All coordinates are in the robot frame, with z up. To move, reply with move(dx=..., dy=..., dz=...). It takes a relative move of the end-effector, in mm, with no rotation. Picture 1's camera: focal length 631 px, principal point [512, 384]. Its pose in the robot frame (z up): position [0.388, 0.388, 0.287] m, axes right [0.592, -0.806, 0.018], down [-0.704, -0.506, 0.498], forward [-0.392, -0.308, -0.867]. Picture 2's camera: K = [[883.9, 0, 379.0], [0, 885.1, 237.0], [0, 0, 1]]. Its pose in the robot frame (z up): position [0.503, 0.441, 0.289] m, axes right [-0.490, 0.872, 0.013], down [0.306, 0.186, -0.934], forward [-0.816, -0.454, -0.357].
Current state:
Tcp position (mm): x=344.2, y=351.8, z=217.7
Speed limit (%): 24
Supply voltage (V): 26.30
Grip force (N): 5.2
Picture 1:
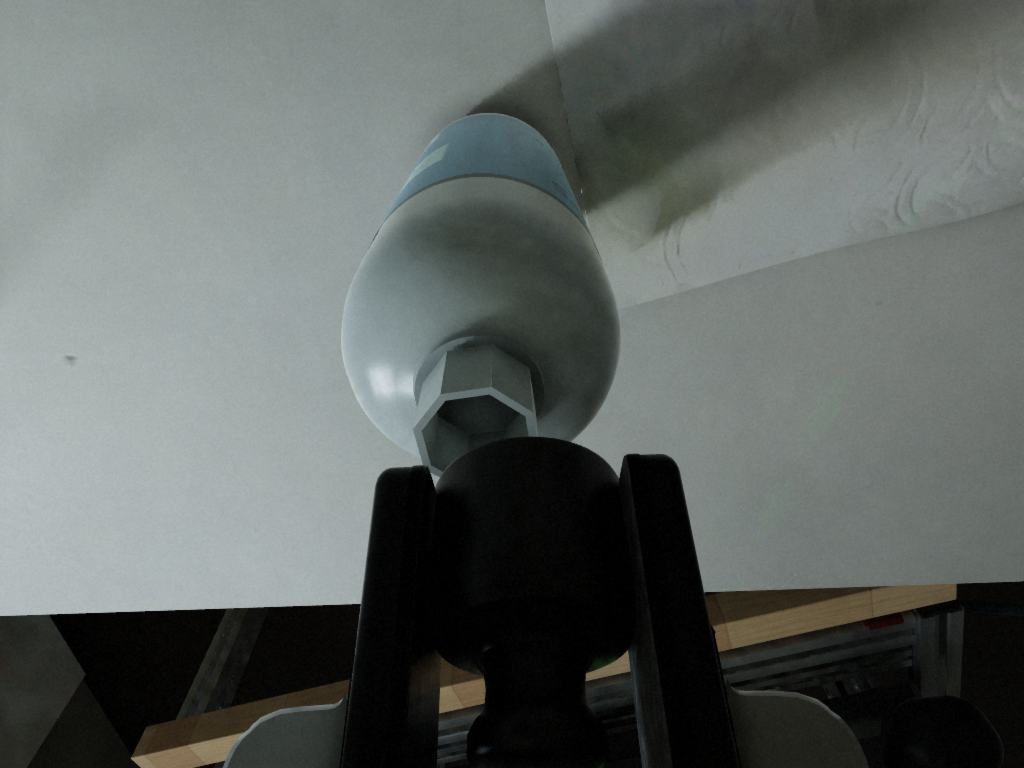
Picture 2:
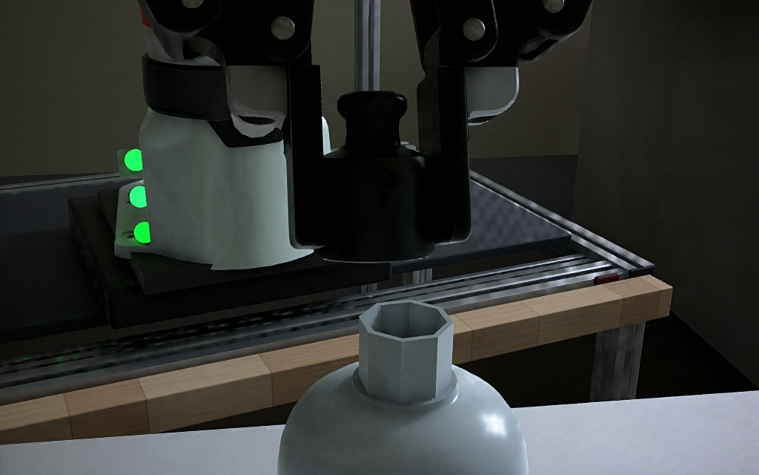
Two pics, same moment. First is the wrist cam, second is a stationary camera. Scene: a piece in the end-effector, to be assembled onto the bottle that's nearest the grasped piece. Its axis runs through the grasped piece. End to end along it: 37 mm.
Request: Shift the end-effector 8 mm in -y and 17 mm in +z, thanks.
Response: move(dx=0.0, dy=-8.0, dz=17.0)
